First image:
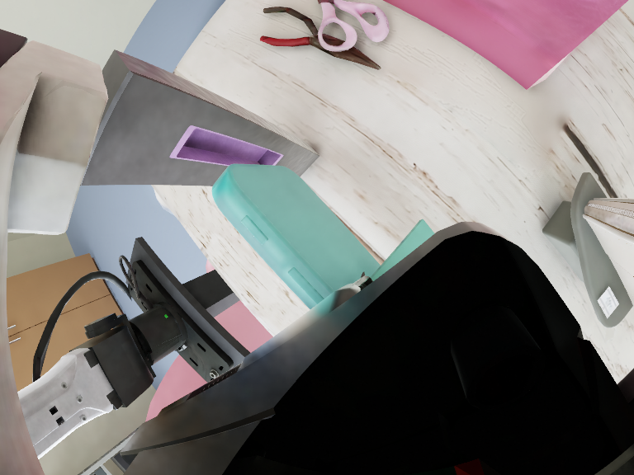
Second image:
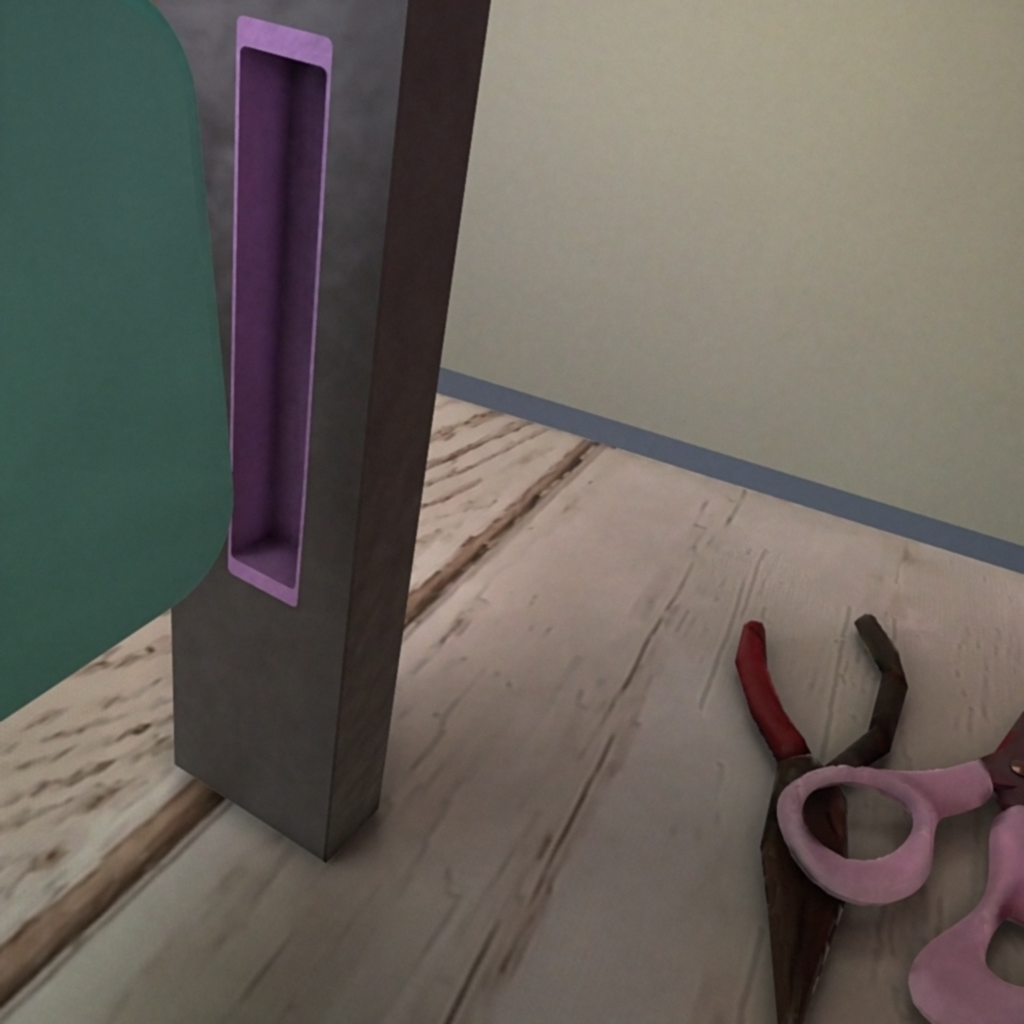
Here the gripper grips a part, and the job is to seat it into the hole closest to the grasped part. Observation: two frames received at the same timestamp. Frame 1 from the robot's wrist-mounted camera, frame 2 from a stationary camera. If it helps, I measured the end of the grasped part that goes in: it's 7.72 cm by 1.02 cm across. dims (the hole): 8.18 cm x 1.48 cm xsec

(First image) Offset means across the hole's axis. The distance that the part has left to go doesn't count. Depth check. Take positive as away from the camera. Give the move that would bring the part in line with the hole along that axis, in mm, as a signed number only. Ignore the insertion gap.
+13.0
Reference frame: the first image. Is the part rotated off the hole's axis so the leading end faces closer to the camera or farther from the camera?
closer
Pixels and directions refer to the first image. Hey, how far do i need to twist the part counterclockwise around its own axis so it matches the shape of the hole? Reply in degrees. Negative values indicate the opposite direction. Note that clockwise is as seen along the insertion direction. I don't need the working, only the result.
0
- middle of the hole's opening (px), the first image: (240, 154)
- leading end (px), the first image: (256, 172)
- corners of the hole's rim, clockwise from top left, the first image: (195, 127), (281, 154), (266, 171), (175, 157)
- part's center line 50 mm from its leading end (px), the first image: (332, 255)
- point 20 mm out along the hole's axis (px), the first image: (264, 180)
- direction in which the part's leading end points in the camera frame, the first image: [-0.68, -0.74, -0.03]
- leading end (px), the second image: (192, 310)
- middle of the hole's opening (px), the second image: (271, 353)
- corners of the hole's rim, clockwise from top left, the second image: (240, 44), (329, 68), (296, 591), (230, 557)
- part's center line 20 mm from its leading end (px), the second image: (51, 366)
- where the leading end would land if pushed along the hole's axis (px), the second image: (296, 281)
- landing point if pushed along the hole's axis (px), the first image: (231, 145)
